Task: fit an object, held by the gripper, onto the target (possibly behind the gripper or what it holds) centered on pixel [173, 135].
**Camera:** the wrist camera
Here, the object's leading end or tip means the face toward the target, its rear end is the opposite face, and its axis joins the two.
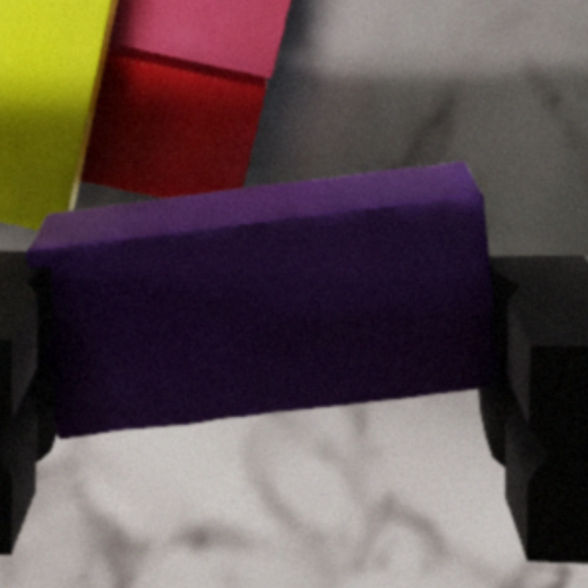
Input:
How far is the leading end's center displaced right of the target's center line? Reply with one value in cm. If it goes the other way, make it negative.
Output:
1.35

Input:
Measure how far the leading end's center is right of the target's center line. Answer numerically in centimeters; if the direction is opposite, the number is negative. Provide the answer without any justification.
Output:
1.35

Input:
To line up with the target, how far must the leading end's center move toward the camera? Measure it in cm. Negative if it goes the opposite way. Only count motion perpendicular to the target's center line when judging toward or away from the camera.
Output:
-0.22

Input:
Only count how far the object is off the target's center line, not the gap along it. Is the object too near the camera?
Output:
Yes

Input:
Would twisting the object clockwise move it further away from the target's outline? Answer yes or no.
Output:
No

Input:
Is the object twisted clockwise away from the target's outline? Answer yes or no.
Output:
No

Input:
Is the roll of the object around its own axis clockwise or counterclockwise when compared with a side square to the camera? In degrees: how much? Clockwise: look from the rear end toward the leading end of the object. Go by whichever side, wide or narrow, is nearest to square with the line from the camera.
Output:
Counterclockwise, 9°

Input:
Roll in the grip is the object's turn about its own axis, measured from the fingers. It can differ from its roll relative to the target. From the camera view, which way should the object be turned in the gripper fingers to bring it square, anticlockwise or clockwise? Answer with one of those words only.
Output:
clockwise
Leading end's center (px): [267, 275]
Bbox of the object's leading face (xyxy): [44, 158, 487, 388]
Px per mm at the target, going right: 7.1
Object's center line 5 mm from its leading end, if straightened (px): [267, 307]
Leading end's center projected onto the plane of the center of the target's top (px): [269, 133]
